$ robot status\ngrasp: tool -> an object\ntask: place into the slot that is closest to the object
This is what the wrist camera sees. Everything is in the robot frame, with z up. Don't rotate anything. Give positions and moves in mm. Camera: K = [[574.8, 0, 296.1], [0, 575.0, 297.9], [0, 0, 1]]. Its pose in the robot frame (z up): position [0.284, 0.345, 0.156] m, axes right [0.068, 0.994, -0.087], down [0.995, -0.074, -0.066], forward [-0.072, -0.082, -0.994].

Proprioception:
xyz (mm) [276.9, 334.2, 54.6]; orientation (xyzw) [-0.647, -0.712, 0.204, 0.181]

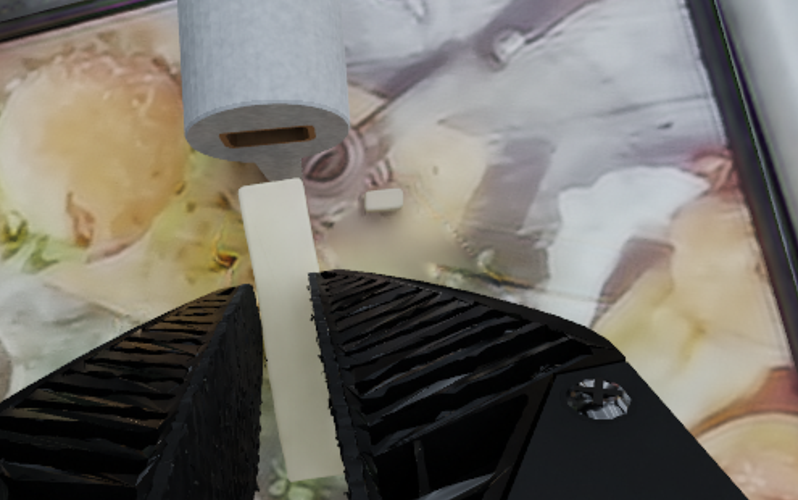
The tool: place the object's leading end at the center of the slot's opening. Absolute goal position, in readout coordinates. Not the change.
[267.9, 334.2, 52.7]
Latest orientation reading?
[-0.647, -0.712, 0.204, 0.181]
